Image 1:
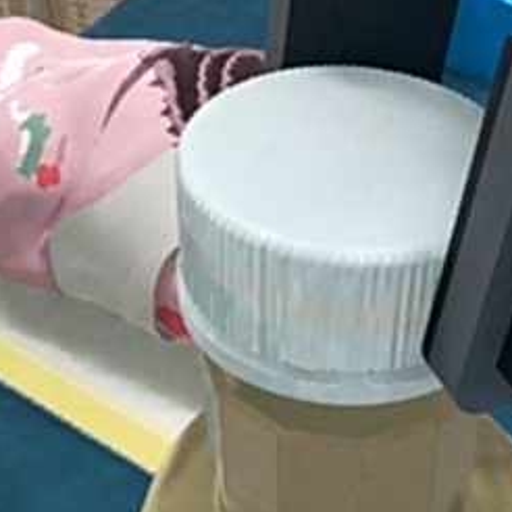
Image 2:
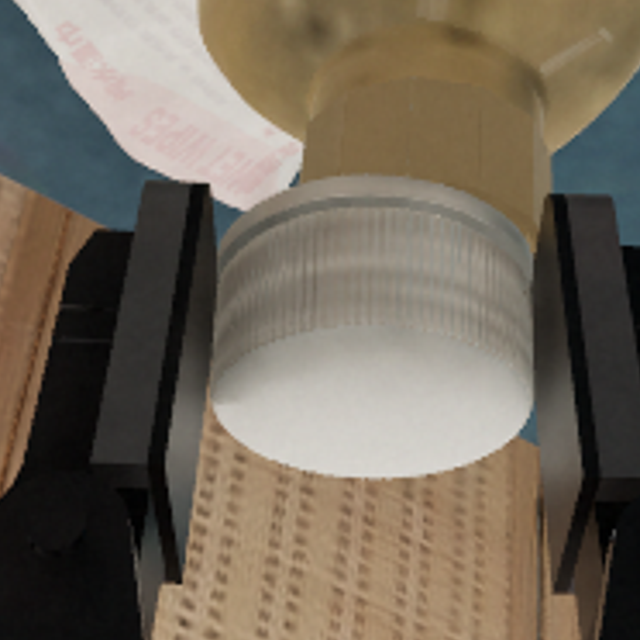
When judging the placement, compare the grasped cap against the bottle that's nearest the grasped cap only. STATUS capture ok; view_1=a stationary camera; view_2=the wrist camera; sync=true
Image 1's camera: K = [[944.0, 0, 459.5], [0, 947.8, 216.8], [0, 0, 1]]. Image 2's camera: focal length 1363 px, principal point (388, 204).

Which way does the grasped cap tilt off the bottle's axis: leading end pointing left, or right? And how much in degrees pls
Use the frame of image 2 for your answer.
3° left

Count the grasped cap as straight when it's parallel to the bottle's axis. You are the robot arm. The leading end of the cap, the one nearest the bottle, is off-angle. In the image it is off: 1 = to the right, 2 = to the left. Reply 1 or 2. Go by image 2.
2

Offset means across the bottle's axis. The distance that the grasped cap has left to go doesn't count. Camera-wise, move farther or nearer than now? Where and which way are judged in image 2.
Farther

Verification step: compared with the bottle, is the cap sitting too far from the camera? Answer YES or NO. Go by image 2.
NO
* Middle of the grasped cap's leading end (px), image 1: (347, 281)
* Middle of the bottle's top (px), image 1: (349, 338)
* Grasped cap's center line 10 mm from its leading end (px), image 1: (353, 211)
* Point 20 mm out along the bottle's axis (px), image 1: (355, 189)
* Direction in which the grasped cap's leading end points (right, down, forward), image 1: [-0.13, 0.79, 0.60]
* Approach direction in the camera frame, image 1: [-0.10, 0.82, 0.57]
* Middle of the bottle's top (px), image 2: (418, 259)
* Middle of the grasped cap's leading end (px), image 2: (374, 271)
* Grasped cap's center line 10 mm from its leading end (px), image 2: (373, 343)
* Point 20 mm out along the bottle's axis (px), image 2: (410, 405)
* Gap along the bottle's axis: 4 mm
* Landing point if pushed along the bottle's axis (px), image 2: (376, 246)
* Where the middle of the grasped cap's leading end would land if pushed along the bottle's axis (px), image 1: (346, 305)

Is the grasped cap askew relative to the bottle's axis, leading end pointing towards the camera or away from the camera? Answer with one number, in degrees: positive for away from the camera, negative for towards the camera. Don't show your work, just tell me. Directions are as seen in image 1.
3

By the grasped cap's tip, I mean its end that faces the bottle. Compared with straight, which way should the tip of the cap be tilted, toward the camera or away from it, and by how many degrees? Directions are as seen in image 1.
Toward the camera, 3°
